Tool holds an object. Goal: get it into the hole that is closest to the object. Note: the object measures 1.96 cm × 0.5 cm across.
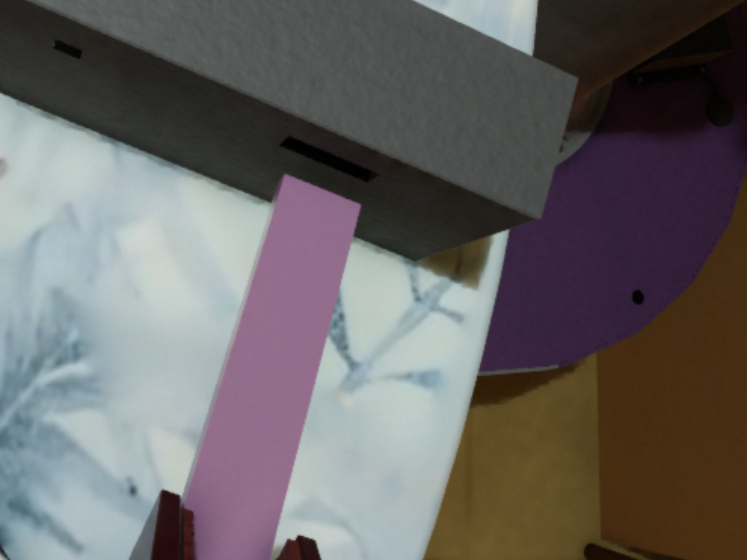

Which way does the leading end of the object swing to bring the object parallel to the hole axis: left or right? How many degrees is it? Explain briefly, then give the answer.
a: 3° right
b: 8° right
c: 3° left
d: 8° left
Leading end at (319, 193)
50 mm back along its center line: (262, 395)
If it were straight, that would be at (249, 398)
The difference has a component of 11.0 px right
At about 4.62 px/mm, that's 11.0 / 4.62 = 2.4 mm
Its tail end leans asin(2.4 / 50) = 3° that way, so its leading end points left
Answer: a

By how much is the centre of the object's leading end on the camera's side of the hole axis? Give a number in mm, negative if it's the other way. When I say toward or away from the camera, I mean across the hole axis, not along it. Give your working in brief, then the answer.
Leading end at (319, 193), hole at (329, 159)
Gap along the axis ≈ 8.7 mm
Pushed straight in, it lands at (331, 160)
Its miss has a component of 0.4 px closer to the camera
Scale that way ≈ 1.35 px/mm
Offset = 0.4 / 1.35 = 0.3 mm
Answer: 0.3

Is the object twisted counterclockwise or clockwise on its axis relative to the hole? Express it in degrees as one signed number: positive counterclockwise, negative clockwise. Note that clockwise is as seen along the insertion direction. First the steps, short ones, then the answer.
Across its leading end, its midline runs from (281, 177) to (357, 208)
Matched to the hole, that would run from (281, 177) to (357, 208)
So it's rolled about 0°
Answer: 0

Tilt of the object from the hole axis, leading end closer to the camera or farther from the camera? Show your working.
If it were straight, the object would be seen about 73° from end-on
It's seen about 63° from end-on
Its tail end leans 73 - 63 = 10° closer to the camera, so its leading end points farther from the camera
Answer: Farther

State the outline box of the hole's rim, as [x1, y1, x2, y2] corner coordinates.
[279, 135, 380, 182]

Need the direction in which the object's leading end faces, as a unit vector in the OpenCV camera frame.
[0.24, -0.86, 0.45]

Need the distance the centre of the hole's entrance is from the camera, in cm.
23.3 cm

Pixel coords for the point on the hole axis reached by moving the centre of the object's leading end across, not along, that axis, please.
(318, 192)
